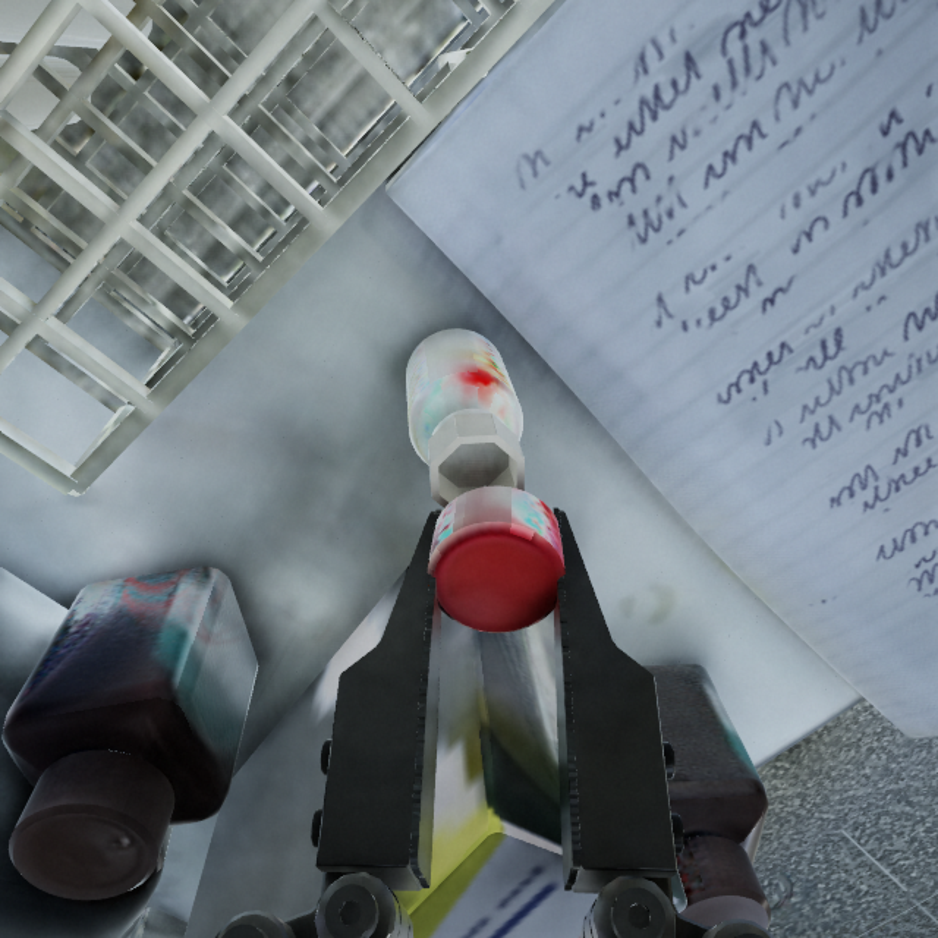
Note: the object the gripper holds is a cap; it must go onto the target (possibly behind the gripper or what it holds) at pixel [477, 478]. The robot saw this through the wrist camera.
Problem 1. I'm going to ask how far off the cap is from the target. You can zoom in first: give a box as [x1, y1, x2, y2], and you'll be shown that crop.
[310, 390, 630, 710]
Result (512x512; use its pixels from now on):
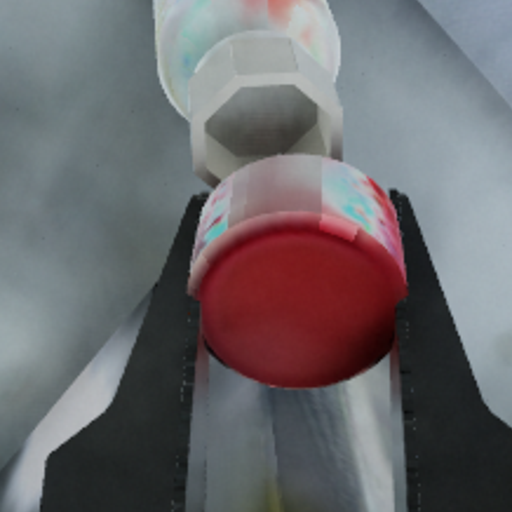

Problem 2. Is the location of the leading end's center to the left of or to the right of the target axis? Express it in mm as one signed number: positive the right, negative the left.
1.1

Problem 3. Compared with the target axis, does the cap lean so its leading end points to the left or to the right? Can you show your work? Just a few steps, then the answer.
Leading end at (299, 239)
10 mm back along its center line: (297, 293)
If it were straight, that would be at (311, 290)
The difference has a component of 14.1 px to the left
At about 9.6 px/mm, that's 14.1 / 9.6 = 1.5 mm
Its tail end leans asin(1.5 / 10) = 9° that way, so its leading end points to the right
Answer: Right

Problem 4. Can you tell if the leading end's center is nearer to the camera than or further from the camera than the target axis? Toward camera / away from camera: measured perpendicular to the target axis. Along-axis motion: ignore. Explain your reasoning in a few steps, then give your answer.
Leading end at (299, 239), target at (267, 141)
Gap along the axis ≈ 4.6 mm
Pushed straight on, it lands at (294, 218)
Its miss has a component of 81.0 px further from the camera
Scale that way ≈ 7.72 px/mm
Offset = 81.0 / 7.72 = 10.5 mm
Answer: Further

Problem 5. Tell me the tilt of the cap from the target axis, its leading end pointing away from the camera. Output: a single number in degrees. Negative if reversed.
-1

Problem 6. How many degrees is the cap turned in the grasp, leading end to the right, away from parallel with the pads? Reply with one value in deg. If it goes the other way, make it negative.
1

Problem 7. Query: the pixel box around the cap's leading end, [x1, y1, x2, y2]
[197, 151, 402, 321]

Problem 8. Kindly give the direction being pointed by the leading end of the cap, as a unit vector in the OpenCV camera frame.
[0.05, -0.49, 0.87]
